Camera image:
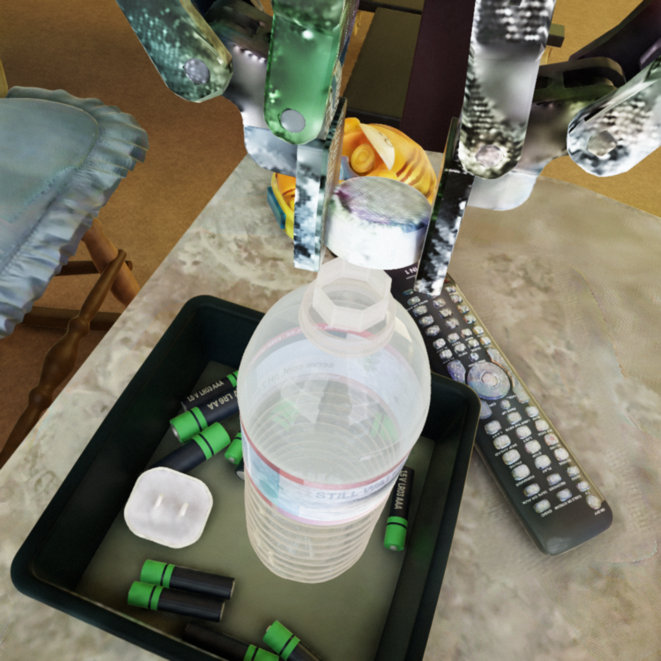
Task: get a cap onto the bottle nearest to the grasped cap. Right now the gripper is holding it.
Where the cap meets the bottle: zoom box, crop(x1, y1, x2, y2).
crop(290, 140, 480, 330)
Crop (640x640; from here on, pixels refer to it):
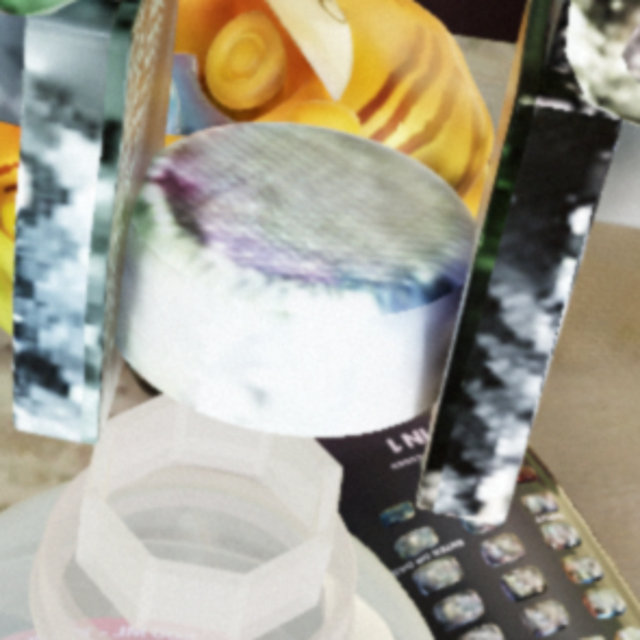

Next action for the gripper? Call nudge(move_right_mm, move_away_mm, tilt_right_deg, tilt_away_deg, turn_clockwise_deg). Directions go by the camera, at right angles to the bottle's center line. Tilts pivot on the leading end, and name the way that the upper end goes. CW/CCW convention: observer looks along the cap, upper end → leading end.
nudge(-3.0, -3.3, 1, -11, 0)

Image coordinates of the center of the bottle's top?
(214, 483)

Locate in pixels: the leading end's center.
(283, 330)

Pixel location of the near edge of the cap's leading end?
(263, 434)

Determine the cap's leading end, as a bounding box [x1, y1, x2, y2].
[107, 234, 459, 439]

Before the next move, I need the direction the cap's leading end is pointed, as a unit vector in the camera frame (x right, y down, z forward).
[-0.11, 0.73, 0.67]

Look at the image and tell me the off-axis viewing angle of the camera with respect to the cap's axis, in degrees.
57°

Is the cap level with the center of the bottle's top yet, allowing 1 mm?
No

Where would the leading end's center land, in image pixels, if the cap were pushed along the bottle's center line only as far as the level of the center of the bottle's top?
(256, 460)
